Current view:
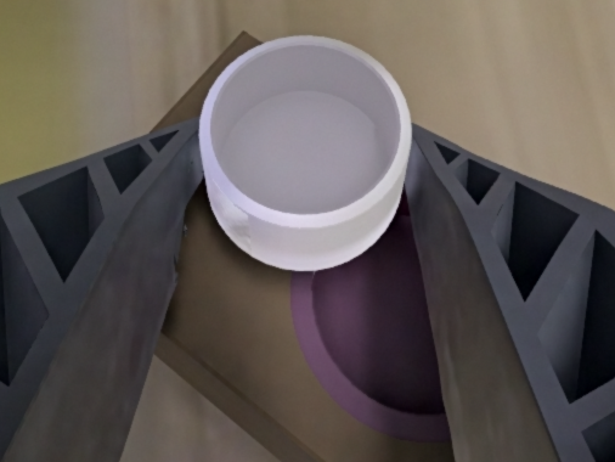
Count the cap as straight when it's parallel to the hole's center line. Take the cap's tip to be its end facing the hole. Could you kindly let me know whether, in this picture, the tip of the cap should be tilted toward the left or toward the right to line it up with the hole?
The tip should be tilted toward the left.
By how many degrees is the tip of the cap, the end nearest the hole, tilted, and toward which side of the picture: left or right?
3° to the right
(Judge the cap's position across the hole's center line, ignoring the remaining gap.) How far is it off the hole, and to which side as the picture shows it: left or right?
19.4 mm to the left
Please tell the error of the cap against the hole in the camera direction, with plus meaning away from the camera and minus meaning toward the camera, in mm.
+6.1 mm
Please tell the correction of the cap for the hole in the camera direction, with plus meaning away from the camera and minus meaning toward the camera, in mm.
-6.1 mm
